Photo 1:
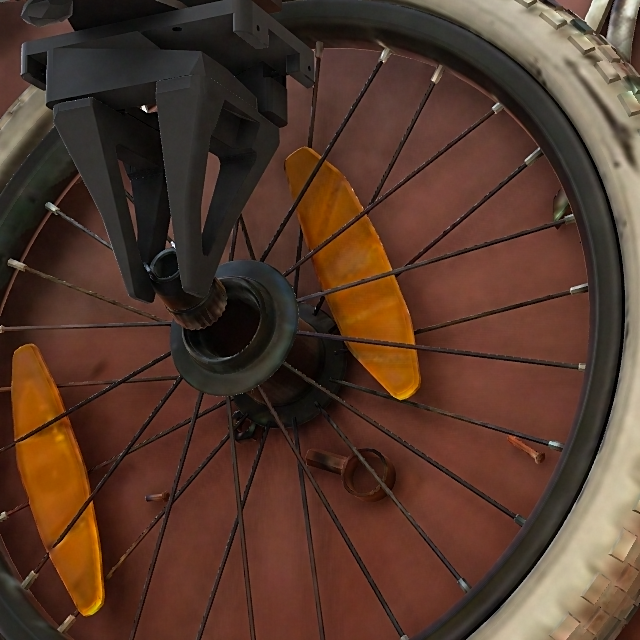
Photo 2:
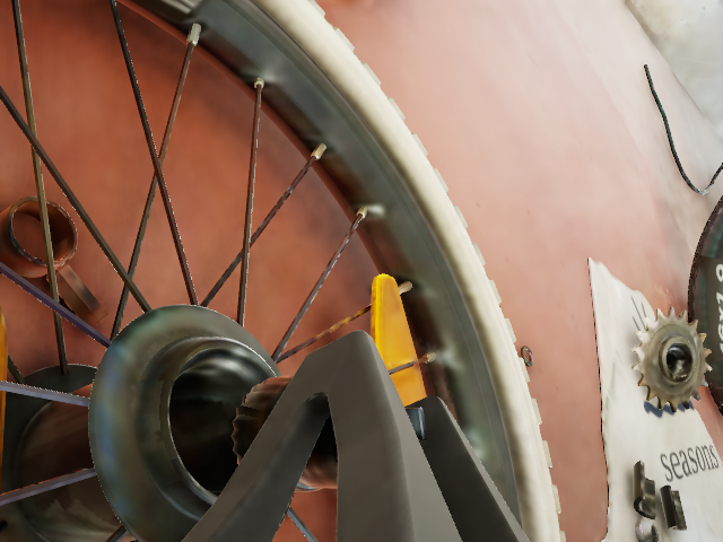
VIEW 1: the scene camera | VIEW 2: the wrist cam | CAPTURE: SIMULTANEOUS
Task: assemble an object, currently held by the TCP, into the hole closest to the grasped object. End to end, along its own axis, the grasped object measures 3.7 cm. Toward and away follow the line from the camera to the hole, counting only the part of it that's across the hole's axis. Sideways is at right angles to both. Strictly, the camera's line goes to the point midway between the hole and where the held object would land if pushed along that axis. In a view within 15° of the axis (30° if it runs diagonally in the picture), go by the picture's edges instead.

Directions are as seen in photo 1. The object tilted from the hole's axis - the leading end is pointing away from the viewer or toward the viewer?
Toward
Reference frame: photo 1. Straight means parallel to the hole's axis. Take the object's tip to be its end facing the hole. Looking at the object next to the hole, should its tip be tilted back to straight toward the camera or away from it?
Its tip should be tilted back away from the camera.
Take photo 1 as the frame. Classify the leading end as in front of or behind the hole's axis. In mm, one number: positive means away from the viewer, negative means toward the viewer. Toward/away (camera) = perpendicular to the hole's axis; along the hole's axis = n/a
5.3
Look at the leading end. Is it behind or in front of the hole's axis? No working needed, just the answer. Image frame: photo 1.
Behind
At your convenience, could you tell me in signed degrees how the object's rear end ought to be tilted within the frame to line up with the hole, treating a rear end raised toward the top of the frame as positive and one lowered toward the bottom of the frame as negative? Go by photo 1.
-10°
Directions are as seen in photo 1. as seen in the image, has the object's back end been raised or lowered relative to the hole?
it's been raised.
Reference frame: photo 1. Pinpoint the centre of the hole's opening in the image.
(222, 319)
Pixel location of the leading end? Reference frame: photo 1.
(203, 307)
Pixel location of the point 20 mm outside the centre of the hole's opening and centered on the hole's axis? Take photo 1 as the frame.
(198, 302)
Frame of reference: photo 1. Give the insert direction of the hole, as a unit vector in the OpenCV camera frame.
[0.41, 0.33, 0.85]
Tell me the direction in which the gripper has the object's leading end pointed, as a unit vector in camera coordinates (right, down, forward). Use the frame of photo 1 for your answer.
[0.39, 0.53, 0.76]
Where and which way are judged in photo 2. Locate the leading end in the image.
(272, 433)
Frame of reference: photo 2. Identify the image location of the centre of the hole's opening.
(234, 420)
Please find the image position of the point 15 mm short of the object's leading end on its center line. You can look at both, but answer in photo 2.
(318, 432)
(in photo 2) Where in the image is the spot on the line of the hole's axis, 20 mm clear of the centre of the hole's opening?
(300, 398)
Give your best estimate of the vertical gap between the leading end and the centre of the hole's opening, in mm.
8.0 mm
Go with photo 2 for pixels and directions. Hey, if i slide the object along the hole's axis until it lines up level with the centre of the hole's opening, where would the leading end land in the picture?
(246, 441)
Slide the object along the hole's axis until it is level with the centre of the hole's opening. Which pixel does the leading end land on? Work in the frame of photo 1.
(212, 314)
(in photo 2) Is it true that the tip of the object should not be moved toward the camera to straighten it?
No
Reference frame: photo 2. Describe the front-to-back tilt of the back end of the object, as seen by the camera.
Leaning toward the camera
